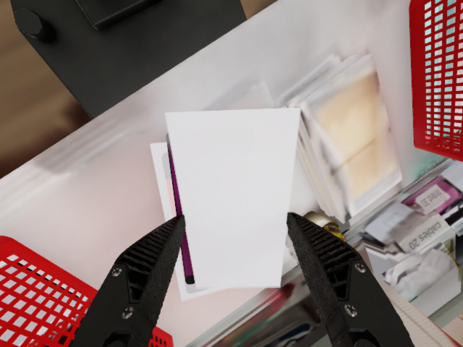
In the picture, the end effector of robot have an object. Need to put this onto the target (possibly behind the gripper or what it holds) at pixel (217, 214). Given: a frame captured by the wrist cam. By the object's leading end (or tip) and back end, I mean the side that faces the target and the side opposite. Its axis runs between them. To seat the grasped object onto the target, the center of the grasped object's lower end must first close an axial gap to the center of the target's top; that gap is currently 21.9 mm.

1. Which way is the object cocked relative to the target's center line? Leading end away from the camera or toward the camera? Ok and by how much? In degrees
1° toward

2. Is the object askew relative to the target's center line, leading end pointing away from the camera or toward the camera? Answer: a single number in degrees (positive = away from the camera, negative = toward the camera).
-1

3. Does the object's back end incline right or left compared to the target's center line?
left

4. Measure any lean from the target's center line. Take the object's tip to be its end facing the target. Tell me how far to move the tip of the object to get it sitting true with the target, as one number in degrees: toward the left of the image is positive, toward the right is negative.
16°

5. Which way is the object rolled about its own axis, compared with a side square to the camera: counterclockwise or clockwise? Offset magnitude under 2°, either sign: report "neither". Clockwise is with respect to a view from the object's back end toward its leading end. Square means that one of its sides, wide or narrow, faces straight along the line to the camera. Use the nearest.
neither

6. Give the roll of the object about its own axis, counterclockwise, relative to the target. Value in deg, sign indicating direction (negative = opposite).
2

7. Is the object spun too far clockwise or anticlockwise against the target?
anticlockwise

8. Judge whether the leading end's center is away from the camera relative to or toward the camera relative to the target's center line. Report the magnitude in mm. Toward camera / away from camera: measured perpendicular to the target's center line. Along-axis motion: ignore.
1.9 mm toward

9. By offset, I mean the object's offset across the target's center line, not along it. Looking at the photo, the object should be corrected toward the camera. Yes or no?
No

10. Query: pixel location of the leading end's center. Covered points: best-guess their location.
[235, 218]

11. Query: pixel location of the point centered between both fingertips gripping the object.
[235, 204]

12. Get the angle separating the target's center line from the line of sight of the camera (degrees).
32

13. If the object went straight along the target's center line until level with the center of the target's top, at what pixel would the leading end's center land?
[229, 206]

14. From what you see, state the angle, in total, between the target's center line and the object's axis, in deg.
16

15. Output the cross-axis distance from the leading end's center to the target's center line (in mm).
14.0
